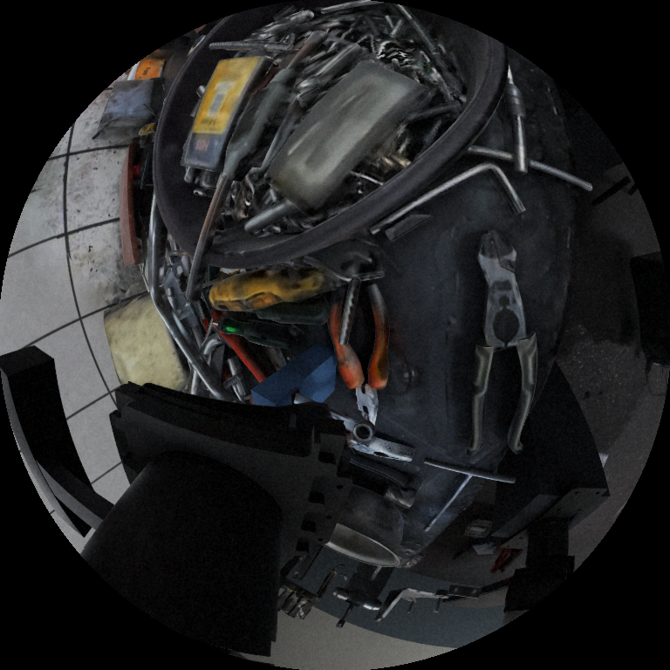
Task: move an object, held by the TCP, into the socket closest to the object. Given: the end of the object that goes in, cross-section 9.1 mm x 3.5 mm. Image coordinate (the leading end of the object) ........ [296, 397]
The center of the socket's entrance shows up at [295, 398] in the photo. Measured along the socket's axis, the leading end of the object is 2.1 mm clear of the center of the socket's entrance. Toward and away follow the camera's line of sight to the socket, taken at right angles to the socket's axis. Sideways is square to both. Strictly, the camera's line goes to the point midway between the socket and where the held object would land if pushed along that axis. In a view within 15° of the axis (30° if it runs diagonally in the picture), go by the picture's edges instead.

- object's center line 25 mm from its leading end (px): [323, 411]
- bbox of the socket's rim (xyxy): [291, 388, 299, 408]
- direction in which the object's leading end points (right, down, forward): [-0.88, -0.33, 0.35]
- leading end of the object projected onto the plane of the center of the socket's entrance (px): [293, 396]
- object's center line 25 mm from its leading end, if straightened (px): [323, 410]

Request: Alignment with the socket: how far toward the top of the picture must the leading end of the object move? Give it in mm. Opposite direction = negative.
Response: -0.9

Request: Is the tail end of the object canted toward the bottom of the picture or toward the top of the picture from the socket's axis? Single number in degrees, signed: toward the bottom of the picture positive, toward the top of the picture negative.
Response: 1

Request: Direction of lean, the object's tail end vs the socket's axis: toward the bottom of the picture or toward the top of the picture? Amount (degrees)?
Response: down, 1°

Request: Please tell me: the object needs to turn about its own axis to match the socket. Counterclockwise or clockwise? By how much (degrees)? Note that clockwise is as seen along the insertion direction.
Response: Unclear from this view: somewhere between 11° clockwise and 30° counterclockwise. A closer look or another angle would help.

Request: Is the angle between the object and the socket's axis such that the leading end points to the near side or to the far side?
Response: near side

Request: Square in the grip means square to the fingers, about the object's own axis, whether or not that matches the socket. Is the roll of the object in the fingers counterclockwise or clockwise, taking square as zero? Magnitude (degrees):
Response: Can't tell exactly from this view: somewhere between 33° clockwise and 8° counterclockwise. A closer look or another angle would help.

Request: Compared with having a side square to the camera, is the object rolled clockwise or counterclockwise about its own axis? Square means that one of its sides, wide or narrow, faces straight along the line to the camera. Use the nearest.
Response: counterclockwise

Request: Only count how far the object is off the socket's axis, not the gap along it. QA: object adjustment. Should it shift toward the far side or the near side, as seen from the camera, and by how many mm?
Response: Far side, 4.6 mm
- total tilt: 5°
